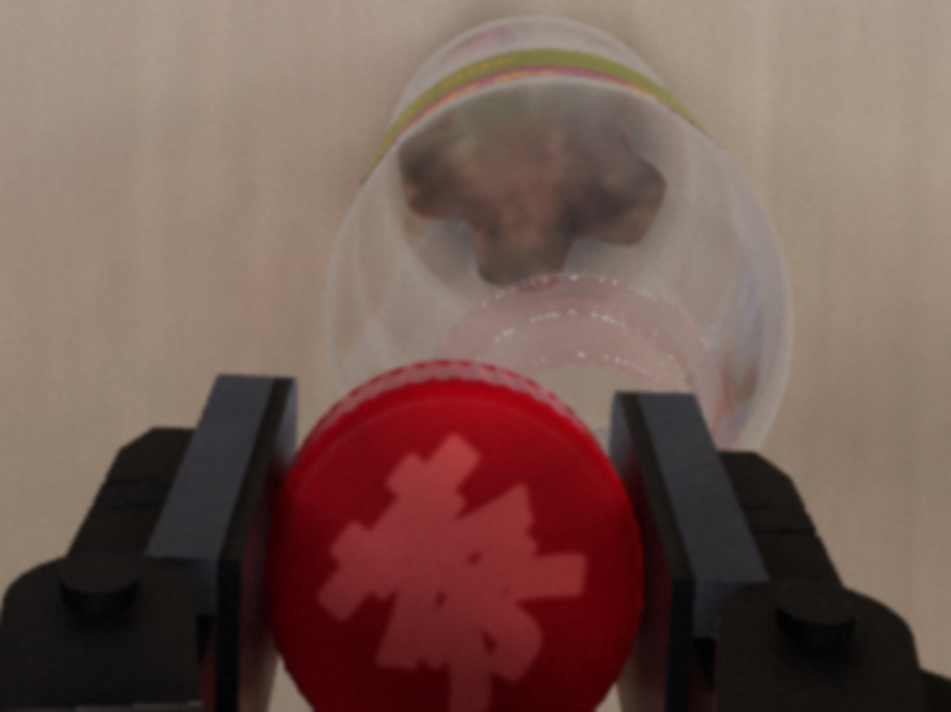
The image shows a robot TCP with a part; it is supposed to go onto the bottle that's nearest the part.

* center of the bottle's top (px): [582, 485]
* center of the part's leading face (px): [450, 538]
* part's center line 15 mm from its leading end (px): [452, 576]
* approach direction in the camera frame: [0.05, -0.02, 1.00]
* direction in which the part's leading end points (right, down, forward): [0.01, 0.15, 0.99]
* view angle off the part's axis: 10°
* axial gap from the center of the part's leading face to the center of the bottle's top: 15.0 mm
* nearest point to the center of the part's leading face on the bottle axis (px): [590, 546]
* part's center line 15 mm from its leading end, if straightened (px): [443, 612]
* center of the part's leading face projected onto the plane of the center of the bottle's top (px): [456, 478]
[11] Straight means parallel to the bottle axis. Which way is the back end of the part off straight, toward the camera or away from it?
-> Toward the camera, by 10°.
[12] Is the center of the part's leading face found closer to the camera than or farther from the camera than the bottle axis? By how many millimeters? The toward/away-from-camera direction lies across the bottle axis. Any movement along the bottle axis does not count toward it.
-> closer, 0.6 mm
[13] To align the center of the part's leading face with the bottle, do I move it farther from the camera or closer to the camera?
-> farther
